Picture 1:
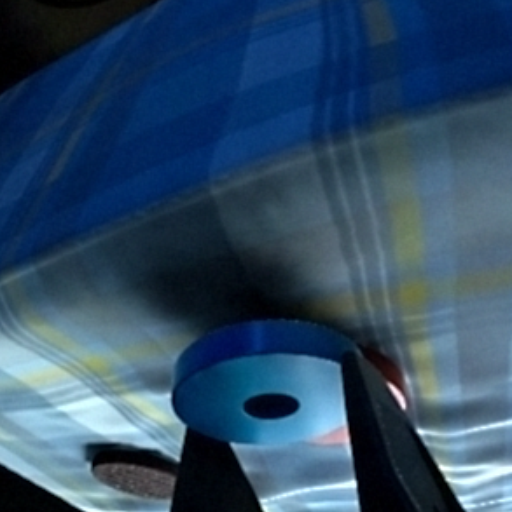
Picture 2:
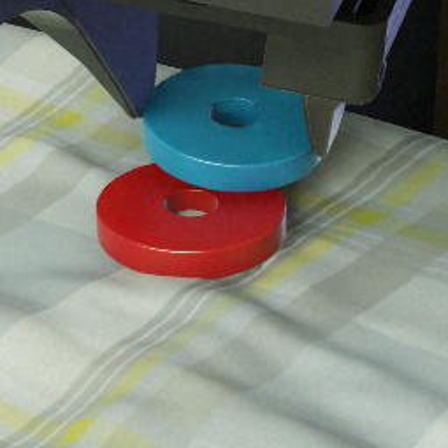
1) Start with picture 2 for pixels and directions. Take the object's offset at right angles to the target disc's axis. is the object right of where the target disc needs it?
yes
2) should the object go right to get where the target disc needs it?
no
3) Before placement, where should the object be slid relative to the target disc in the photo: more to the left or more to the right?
It should be slid more to the left.
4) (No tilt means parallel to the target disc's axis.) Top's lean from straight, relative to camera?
7° toward the camera.
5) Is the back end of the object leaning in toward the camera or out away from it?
toward
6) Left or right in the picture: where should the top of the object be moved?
Left
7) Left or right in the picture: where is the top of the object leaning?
Right
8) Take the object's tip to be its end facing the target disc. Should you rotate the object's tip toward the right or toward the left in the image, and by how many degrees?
Toward the right, 3°
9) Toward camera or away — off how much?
24.4 mm away from the camera.
